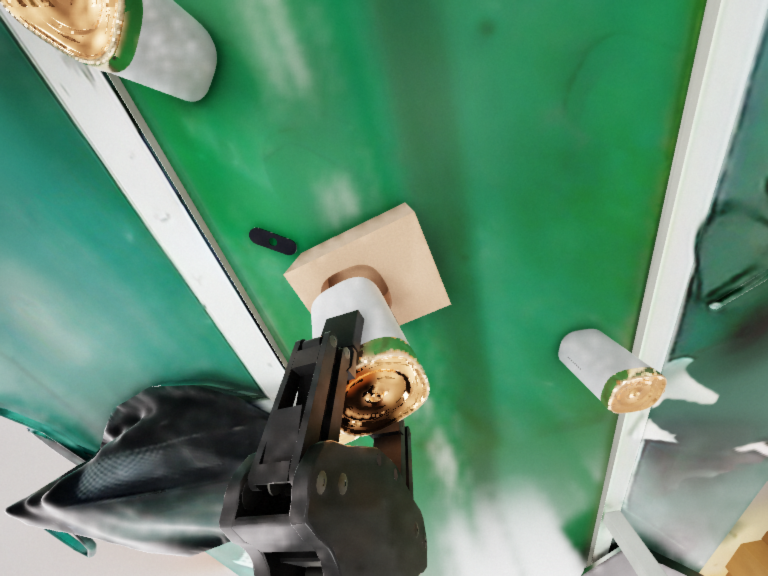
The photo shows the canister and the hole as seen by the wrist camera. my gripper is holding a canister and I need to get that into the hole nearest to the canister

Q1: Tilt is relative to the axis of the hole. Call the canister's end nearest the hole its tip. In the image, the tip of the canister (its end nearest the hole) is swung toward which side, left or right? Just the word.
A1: left
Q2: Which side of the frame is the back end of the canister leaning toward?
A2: Right
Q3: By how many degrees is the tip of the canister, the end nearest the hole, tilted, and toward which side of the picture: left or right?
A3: 14° to the left
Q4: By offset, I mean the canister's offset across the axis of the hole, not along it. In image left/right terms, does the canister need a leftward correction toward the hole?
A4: No
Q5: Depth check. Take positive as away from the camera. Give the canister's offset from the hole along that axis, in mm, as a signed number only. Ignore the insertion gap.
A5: -3
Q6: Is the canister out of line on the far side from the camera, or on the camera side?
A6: On the camera side, 3 mm.
